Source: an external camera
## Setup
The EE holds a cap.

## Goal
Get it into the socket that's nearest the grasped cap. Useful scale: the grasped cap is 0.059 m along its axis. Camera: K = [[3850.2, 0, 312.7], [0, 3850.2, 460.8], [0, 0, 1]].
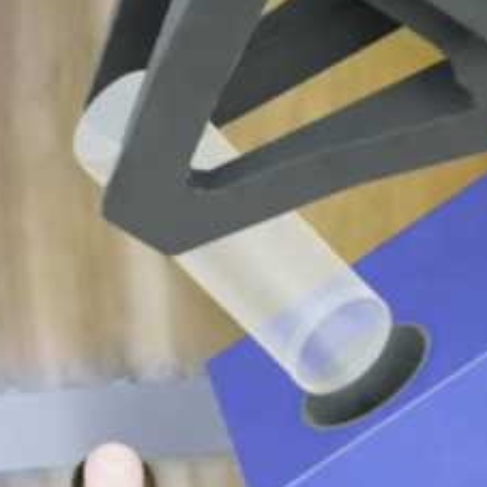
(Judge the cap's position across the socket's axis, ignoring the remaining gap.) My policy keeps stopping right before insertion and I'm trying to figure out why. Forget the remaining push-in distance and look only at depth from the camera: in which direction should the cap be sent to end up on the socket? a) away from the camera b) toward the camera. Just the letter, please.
a
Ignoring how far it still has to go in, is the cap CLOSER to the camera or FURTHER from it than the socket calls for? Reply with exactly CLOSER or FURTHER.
CLOSER
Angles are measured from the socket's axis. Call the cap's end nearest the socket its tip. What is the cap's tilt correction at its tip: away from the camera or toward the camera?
The tip needs 8.6° toward the camera.
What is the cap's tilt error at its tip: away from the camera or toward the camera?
The tip is off by 8.6° away from the camera.
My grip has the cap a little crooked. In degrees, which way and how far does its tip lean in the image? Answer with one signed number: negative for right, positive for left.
-6.8°
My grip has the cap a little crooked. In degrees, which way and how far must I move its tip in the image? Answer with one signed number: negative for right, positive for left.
6.8°
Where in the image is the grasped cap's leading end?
(343, 345)
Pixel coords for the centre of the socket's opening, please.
(365, 375)
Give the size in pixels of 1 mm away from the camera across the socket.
2.6
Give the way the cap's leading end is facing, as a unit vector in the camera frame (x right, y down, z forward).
[0.59, 0.58, 0.56]
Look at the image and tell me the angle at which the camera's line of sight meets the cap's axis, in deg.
57.1°
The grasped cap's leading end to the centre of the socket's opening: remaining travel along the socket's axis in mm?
9 mm
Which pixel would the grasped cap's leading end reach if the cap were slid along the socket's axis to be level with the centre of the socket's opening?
(374, 387)
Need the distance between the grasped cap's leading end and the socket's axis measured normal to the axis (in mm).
6 mm
